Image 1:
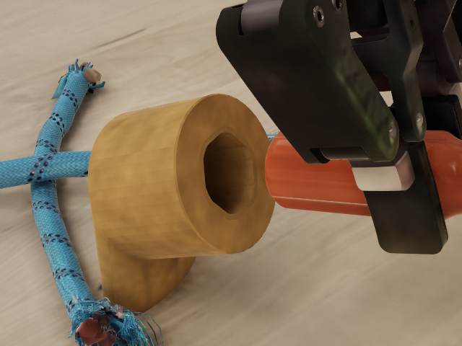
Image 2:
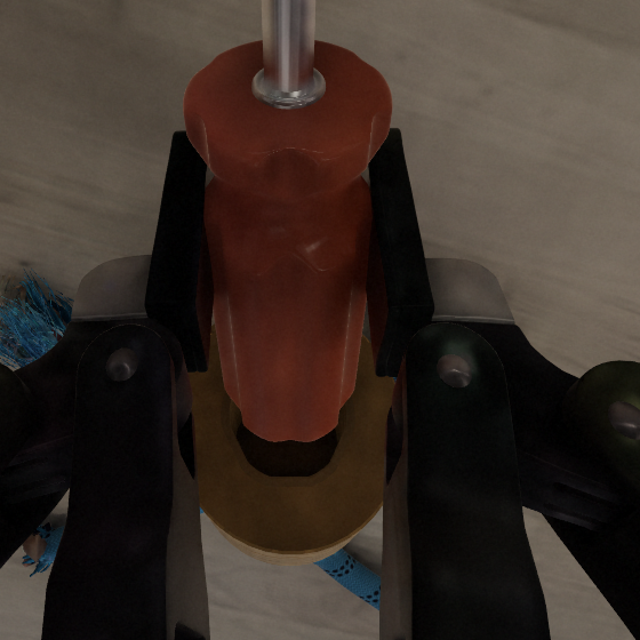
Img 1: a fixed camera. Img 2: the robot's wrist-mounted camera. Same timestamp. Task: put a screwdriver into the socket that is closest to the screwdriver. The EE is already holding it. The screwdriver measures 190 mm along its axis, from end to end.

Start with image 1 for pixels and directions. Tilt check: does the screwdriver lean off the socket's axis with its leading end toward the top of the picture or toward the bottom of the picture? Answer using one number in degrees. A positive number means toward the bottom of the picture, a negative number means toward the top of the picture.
-10.0

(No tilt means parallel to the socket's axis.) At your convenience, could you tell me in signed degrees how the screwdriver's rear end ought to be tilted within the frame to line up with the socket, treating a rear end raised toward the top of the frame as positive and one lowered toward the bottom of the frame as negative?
+10.0°

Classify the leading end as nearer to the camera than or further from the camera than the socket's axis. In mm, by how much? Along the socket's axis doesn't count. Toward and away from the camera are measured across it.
0.0 mm
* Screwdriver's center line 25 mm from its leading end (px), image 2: [288, 324]
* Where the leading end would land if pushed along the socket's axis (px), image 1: [229, 173]
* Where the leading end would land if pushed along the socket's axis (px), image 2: [288, 411]
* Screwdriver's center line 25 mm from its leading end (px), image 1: [343, 170]
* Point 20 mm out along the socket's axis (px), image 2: [288, 390]
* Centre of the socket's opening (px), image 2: [287, 412]
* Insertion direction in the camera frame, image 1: [-0.77, 0.11, 0.63]
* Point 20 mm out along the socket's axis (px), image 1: [272, 167]
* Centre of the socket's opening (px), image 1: [229, 172]
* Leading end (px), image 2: [289, 385]
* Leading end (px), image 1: [280, 166]

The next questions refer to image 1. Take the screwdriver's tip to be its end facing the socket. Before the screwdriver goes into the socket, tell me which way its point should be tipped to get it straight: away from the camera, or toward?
Away

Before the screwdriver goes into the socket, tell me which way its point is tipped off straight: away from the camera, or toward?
Toward
